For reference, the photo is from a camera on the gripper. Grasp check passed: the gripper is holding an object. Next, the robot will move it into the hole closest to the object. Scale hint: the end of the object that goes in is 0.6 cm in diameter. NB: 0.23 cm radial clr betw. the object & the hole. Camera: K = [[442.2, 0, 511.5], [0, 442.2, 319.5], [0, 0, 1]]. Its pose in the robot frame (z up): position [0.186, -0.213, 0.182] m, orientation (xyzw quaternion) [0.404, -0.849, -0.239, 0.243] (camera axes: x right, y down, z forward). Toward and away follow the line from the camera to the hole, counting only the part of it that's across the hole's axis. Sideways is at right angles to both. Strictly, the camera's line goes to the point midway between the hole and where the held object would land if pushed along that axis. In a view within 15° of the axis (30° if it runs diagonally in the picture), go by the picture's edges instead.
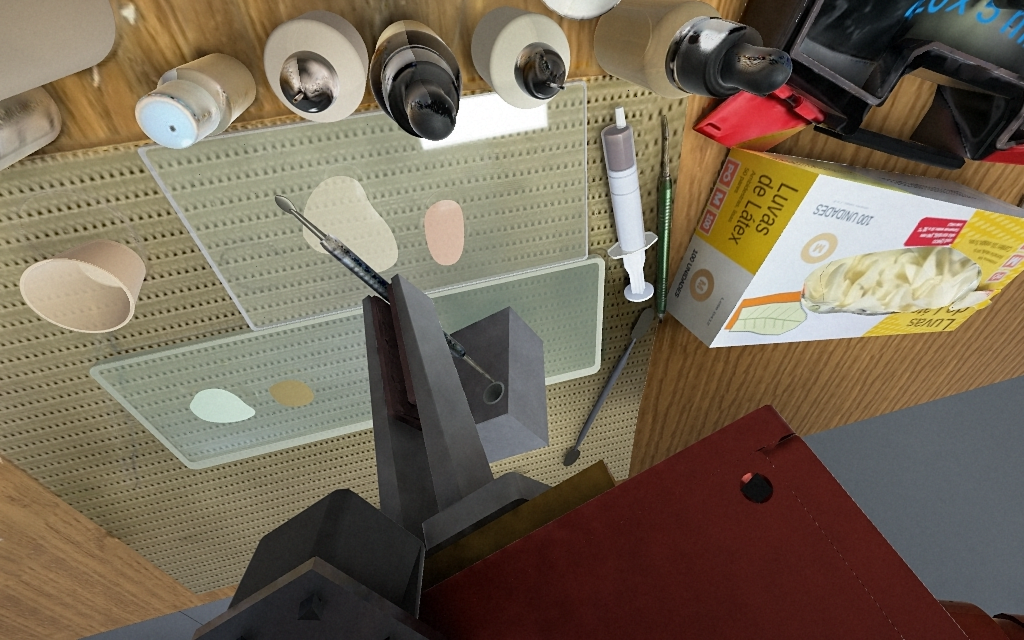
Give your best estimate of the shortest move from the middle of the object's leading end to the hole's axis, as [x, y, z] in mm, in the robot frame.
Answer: [0.0, 4.6, 0.5]
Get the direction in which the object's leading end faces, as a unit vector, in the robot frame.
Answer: [-1.00, 0.00, 0.02]
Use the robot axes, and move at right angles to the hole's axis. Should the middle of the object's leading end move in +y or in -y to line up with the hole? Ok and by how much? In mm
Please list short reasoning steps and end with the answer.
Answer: Move down in the image ≈ 4.4 mm, along [0.00, 0.90, 0.43]
Move away from the camera ≈ 1.6 mm, along [0.00, 0.43, -0.90]
y: 4.4 × 0.9 + 1.6 × 0.43 = 4.6 mm
Final answer: +y, 4.6 mm
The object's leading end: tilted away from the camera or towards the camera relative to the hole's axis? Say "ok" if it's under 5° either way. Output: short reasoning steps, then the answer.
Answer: Leading end at (494, 381)
50 mm back along its center line: (424, 322)
If it were straight, that would be at (424, 323)
The difference has a component of 0.9 px away from the camera
At about 1.19 px/mm, that's 0.9 / 1.19 = 0.8 mm
Its back end leans asin(0.8 / 50) = 1° that way, so its leading end points towards the camera
Final answer: ok
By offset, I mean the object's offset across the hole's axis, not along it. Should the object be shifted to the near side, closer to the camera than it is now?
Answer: No
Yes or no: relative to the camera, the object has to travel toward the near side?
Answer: No
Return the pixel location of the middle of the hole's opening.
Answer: (493, 392)
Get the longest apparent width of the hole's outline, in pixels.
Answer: 21 px
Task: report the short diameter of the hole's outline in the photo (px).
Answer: 14 px
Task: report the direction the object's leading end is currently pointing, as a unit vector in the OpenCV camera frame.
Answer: [0.56, 0.58, 0.59]
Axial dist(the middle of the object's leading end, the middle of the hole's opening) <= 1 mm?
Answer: no
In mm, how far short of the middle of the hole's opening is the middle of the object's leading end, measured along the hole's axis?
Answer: 5.6 mm
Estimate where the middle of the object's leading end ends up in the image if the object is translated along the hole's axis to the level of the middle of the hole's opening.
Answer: (500, 387)
